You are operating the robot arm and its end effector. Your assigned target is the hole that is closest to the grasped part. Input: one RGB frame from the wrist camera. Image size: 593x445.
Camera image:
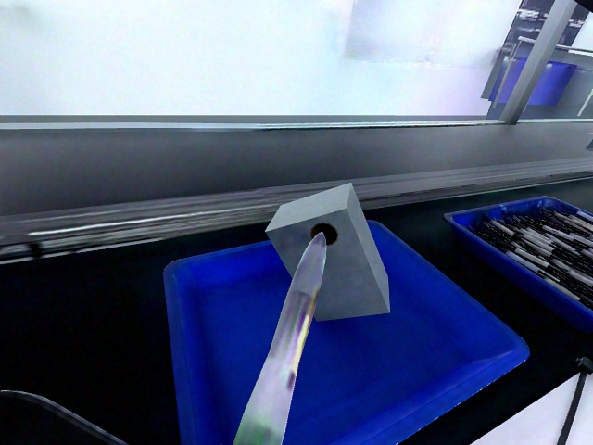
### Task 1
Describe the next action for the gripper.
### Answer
Move the grasped part 2 mm right and 3 mm to the far side. Then guide it straight in.
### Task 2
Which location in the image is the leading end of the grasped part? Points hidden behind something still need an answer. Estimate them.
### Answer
[321, 233]
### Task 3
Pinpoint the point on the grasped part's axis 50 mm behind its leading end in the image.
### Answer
[305, 287]
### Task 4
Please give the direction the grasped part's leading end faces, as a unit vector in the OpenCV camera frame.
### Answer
[0.24, -0.49, 0.84]
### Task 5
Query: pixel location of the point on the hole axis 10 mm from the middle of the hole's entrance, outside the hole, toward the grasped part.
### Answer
[321, 243]
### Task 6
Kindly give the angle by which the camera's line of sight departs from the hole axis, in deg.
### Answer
34.7 deg
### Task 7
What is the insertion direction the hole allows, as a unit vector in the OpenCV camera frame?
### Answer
[0.24, -0.51, 0.83]
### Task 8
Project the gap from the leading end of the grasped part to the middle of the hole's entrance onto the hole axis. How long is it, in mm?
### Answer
3 mm
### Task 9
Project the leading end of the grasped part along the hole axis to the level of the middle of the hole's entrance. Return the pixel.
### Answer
[322, 230]
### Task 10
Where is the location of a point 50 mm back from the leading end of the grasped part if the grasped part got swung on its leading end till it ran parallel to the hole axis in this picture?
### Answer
[305, 288]
